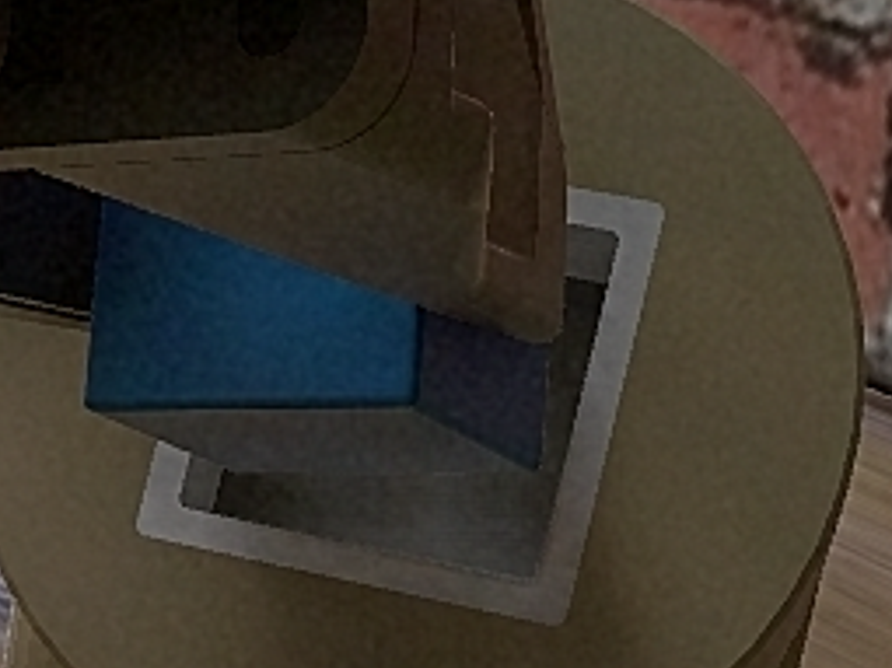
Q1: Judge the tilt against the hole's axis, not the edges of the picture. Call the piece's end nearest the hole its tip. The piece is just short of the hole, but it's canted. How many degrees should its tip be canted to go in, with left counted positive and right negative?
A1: +18°
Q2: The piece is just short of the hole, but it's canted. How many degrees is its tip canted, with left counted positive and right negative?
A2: -18°
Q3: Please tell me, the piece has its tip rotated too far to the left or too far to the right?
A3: Too far to the right.
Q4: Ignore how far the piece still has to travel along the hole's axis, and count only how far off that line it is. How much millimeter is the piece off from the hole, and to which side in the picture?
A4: 1.2 mm to the right
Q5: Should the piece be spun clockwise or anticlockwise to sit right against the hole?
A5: clockwise
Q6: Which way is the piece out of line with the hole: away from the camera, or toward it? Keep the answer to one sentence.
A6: It is out of line away from the camera.
